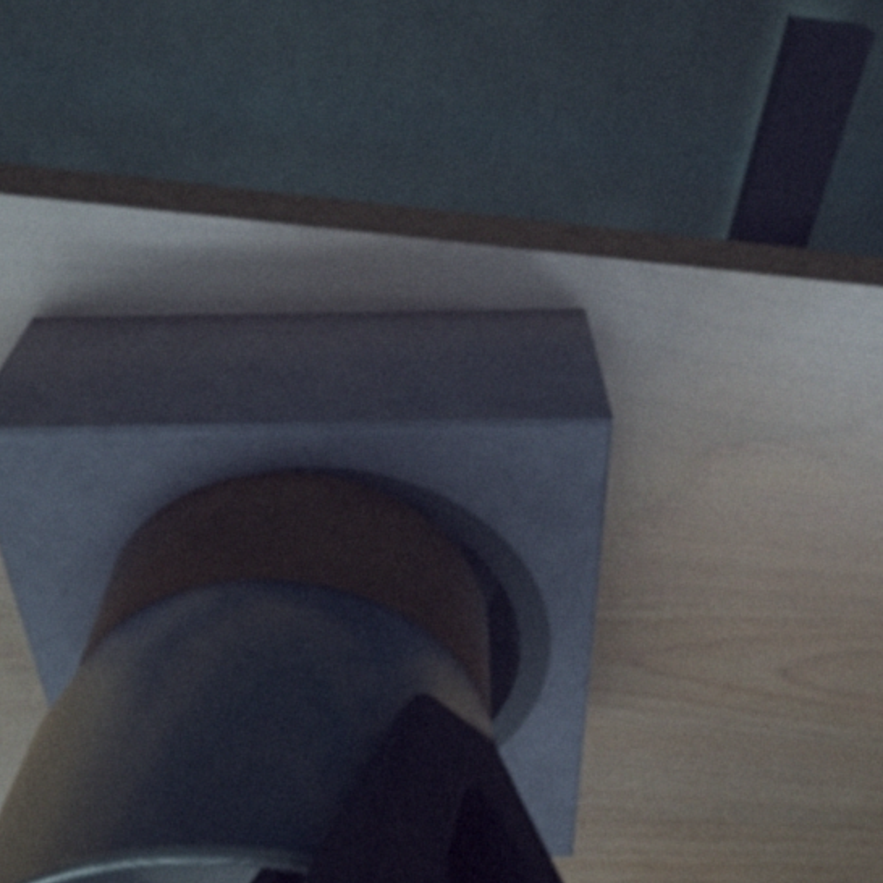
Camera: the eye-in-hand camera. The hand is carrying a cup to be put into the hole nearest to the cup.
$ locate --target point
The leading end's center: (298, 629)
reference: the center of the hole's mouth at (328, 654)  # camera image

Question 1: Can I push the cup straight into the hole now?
No. Shift the cup 6.1 mm right and 6.7 mm to the far side. Then guide it straight in.
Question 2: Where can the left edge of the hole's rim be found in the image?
(132, 633)
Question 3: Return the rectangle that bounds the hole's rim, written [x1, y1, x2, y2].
[134, 494, 520, 784]
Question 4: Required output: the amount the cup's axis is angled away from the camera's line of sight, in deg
41°
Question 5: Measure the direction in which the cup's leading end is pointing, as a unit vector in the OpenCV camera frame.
[0.00, -0.60, 0.80]
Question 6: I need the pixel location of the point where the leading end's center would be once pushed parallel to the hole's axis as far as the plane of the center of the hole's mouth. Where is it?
(298, 624)
